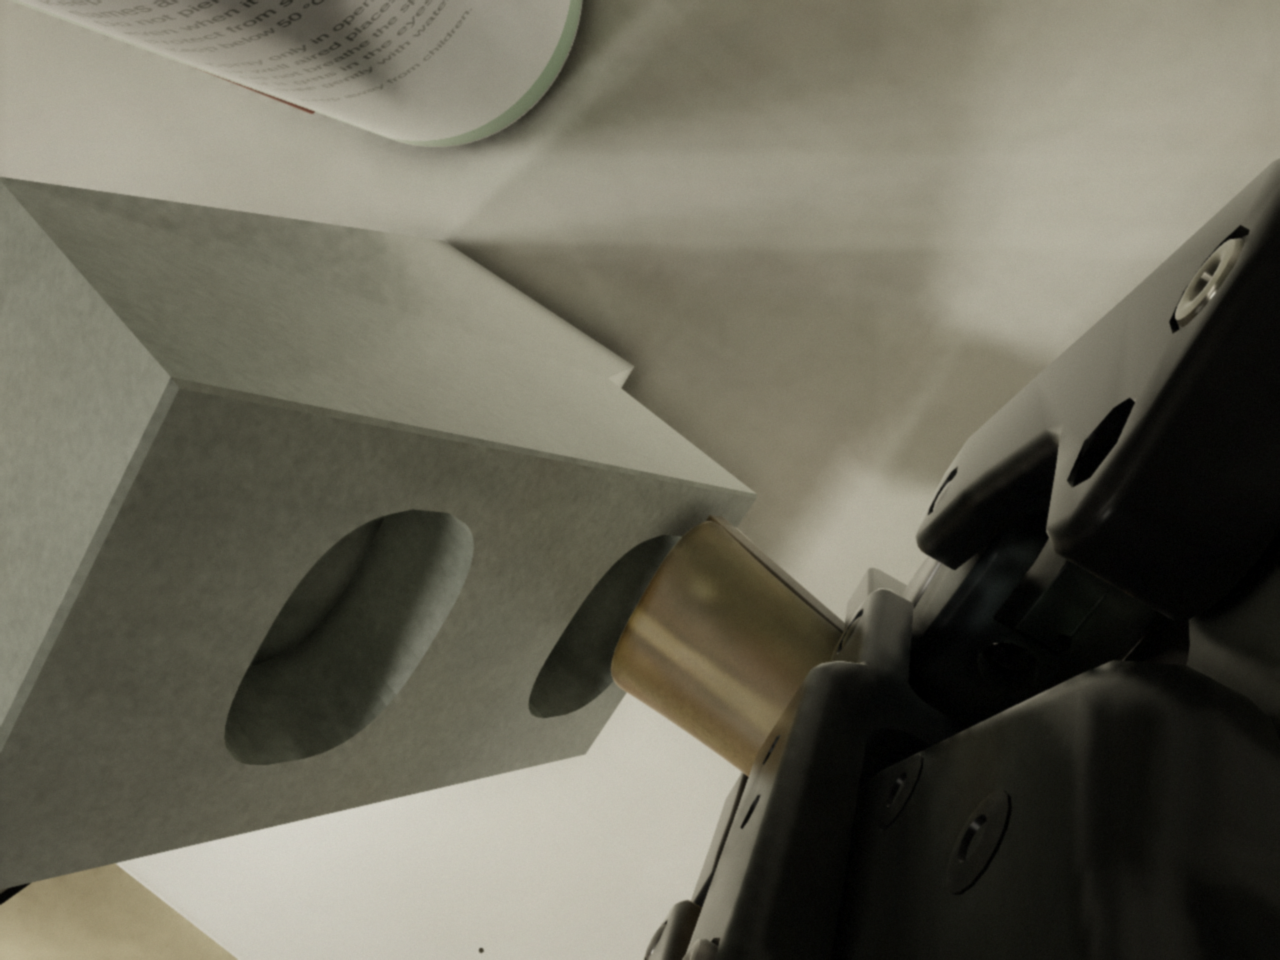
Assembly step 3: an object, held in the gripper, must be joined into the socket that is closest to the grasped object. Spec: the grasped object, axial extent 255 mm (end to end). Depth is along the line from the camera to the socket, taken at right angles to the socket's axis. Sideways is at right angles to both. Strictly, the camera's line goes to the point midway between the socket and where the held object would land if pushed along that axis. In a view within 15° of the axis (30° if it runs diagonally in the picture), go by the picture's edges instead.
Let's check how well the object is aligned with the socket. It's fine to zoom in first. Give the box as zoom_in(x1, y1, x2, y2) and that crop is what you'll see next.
zoom_in(390, 410, 870, 890)
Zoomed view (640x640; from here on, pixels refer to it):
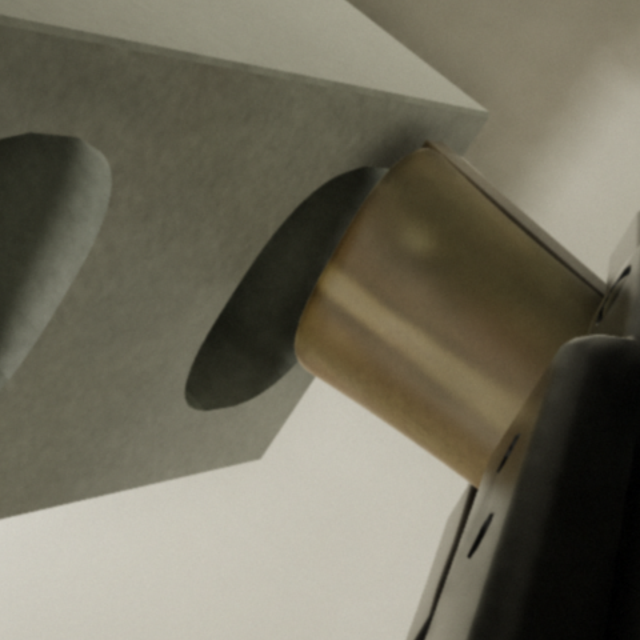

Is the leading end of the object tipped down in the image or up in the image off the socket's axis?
Down

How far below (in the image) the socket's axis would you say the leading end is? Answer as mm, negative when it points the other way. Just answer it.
-9.9

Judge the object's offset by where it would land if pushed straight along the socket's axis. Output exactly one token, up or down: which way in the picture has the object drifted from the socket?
up

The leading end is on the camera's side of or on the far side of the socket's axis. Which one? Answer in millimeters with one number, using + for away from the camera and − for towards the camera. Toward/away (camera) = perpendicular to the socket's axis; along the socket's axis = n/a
1.1

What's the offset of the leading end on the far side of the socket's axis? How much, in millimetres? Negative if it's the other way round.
1.1

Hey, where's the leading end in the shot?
(370, 250)

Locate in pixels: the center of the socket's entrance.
(296, 291)

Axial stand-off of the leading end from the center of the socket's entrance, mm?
3.2 mm

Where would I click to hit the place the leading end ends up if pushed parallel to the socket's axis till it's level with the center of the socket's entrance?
(352, 235)
